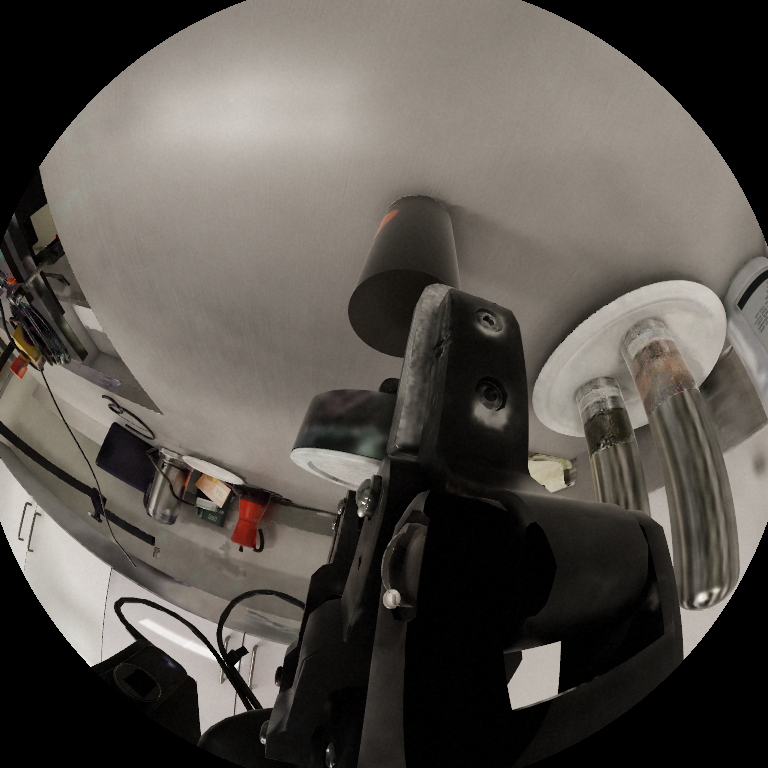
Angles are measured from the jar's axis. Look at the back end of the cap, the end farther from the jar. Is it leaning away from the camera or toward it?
Away
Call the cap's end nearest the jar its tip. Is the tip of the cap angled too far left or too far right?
Too far right
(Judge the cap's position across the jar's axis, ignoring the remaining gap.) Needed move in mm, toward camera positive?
-3.5 mm
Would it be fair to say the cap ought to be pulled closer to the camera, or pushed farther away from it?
pushed
